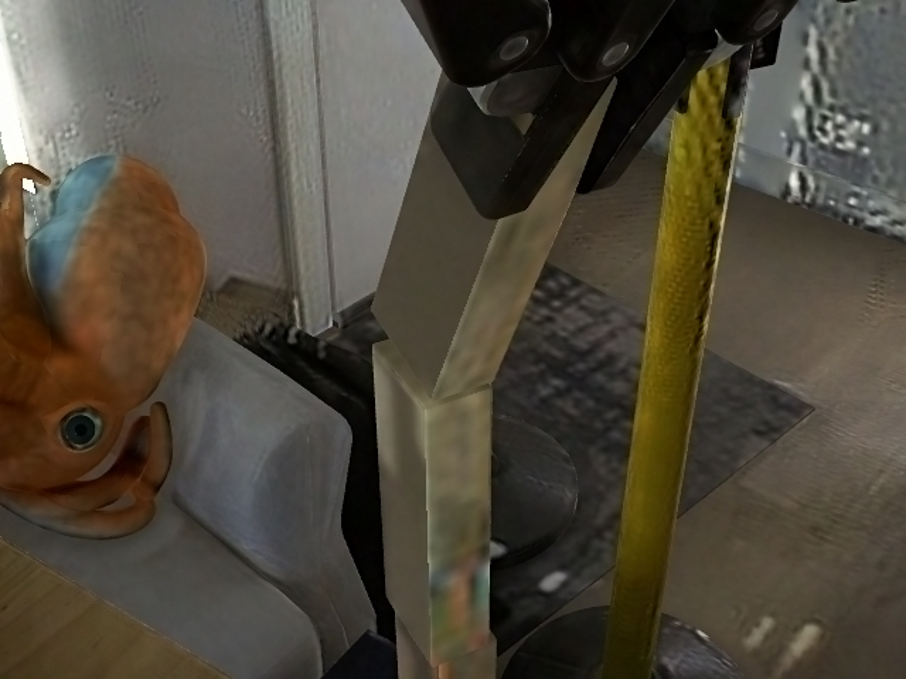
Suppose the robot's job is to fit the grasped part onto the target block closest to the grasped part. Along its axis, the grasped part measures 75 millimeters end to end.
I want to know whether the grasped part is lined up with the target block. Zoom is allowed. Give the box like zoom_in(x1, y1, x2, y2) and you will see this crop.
zoom_in(210, 0, 710, 500)
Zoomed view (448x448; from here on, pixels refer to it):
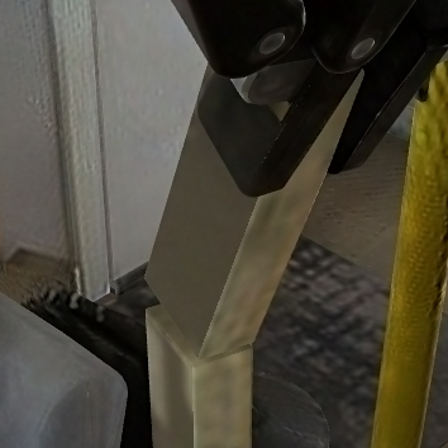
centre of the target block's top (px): [197, 327]
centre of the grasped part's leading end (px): [198, 310]
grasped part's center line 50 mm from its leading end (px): [261, 141]
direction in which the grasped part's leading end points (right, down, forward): [-0.25, 0.64, 0.72]
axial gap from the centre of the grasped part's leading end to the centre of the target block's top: 5 mm
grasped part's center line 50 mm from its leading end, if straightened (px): [193, 104]
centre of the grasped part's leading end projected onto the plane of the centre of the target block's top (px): [198, 326]
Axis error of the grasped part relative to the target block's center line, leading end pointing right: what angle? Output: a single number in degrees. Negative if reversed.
-15
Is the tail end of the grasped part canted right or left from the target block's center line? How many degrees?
right, 15°
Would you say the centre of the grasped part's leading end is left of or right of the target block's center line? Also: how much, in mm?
0 mm
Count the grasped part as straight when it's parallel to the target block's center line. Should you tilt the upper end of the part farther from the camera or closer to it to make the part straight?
farther
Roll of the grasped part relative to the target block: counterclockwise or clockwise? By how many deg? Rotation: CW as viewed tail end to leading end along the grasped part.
counterclockwise, 5°
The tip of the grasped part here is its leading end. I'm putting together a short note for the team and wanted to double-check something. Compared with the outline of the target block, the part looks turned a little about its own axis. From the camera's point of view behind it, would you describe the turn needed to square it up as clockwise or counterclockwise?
Clockwise
